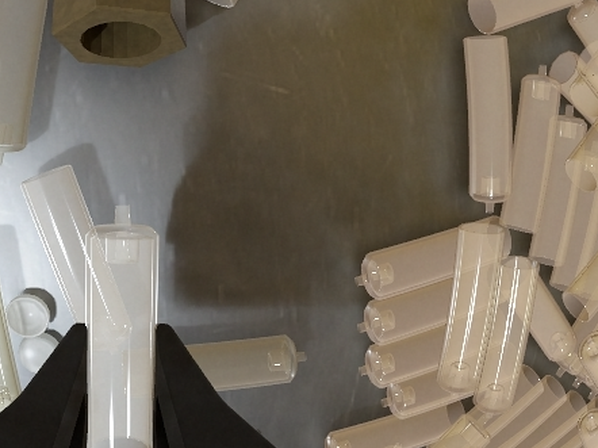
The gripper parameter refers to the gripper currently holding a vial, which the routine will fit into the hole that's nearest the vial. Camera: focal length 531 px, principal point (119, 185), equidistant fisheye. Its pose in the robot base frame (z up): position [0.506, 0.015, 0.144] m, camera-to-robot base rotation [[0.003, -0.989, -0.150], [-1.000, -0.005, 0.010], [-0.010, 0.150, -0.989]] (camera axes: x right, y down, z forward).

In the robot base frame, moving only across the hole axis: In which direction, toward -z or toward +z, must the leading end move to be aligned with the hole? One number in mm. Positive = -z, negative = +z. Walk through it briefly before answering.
Move to the right ≈ -0.5 mm, along [0.00, -1.00, 0.00]
Move further from the camera ≈ -3.1 mm, along [-0.35, 0.01, -0.94]
z: -0.5 × 0.0 + -3.1 × -0.94 = 2.9 mm
=> -2.9
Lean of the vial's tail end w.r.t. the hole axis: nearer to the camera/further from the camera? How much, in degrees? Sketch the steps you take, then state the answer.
If it were straight, the vial would be seen about 80° from end-on
It's seen about 95° from end-on
Its tail end leans 95 - 80 = 15° further from the camera, so its leading end points nearer to the camera
=> further, 15°
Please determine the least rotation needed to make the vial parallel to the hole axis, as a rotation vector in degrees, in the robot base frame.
[0, 14, 0]
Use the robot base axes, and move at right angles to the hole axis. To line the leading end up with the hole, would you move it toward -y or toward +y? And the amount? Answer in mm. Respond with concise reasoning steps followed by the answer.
Move to the right ≈ -0.5 mm, along [0.00, -1.00, 0.00]
Move further from the camera ≈ -3.1 mm, along [-0.35, 0.01, -0.94]
y: -0.5 × -1.0 + -3.1 × 0.01 = 0.5 mm
=> +y, 0.5 mm
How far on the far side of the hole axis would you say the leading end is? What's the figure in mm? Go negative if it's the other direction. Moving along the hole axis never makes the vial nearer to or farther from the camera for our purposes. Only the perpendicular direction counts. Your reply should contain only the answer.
+3.1
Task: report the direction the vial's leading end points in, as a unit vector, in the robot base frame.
[0.99, 0.00, -0.11]
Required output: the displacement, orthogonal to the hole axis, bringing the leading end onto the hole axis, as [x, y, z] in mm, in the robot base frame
[1.1, 0.5, 2.9]
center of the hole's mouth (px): (120, 41)
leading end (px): (122, 205)
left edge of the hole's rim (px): (80, 41)
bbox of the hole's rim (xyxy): [80, 21, 161, 58]
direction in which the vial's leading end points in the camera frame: [0.01, -1.00, -0.04]
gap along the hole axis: 33.8 mm
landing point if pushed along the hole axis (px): (123, 47)
